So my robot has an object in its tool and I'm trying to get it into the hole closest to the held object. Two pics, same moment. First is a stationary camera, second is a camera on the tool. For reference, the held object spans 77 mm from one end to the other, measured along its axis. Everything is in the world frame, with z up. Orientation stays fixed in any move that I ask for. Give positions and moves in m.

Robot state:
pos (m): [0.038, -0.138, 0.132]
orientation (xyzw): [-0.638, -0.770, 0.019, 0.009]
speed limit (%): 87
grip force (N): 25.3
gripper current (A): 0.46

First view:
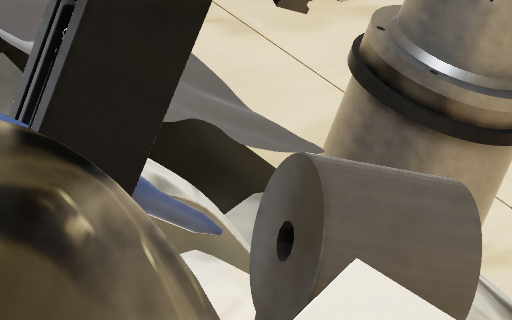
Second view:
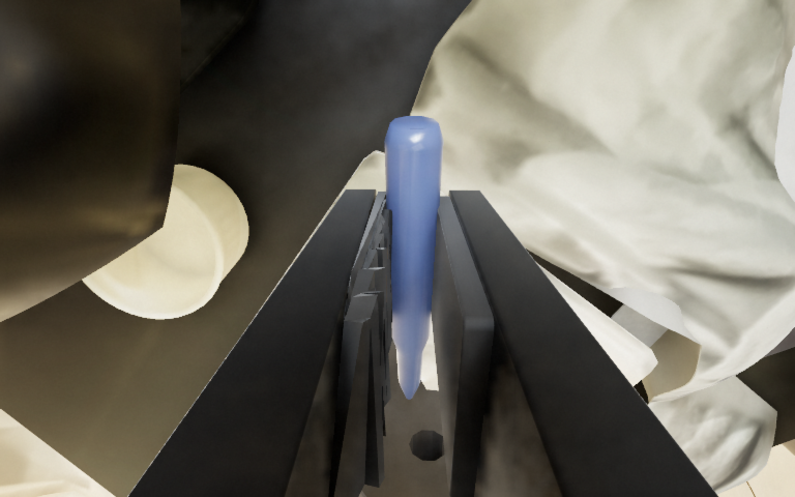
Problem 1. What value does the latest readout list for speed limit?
87%
